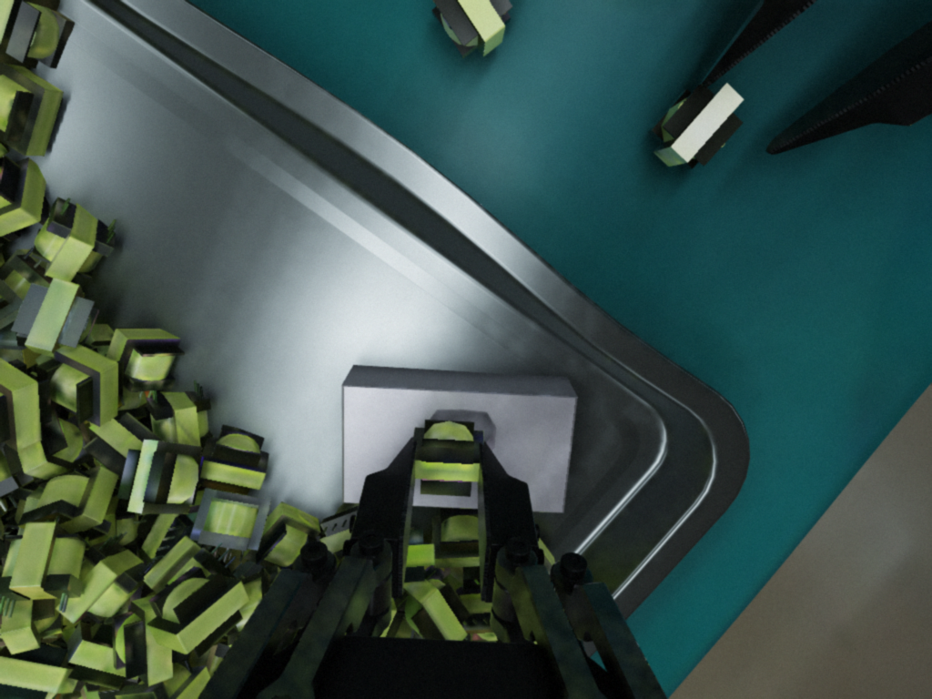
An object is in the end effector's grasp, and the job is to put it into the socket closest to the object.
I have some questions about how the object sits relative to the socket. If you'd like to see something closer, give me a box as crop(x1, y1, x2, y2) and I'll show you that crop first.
crop(380, 360, 560, 540)
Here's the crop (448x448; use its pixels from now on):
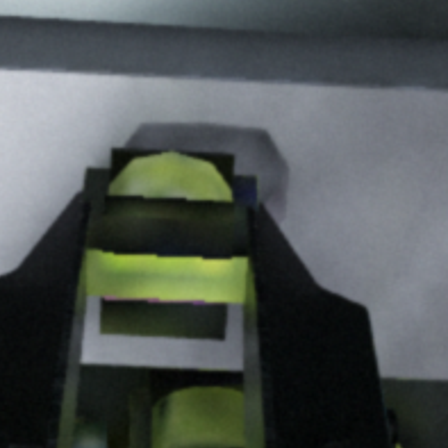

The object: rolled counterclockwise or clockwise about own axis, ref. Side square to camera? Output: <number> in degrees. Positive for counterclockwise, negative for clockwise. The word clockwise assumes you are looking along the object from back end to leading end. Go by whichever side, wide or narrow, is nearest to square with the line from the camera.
0

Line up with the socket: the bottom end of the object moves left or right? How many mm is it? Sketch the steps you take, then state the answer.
Leading end at [170, 193], socket at [199, 188]
Gap along the axis ≈ 2.8 mm
Pushed straight in, it lands at [171, 184]
Its miss has a component of 28.9 px left
Scale that way ≈ 6.94 px/mm
Offset = 28.9 / 6.94 = 4.2 mm
Answer: right, 4.2 mm

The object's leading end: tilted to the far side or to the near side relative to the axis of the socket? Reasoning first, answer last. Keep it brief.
If it were straight, the object would be seen about 25° from end-on
It's seen about 36° from end-on
Its back end leans 36 - 25 = 11° to the far side, so its leading end points to the near side
Answer: near side
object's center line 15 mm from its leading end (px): [166, 259]
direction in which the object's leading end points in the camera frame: [0.01, -0.45, 0.89]
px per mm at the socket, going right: 6.9
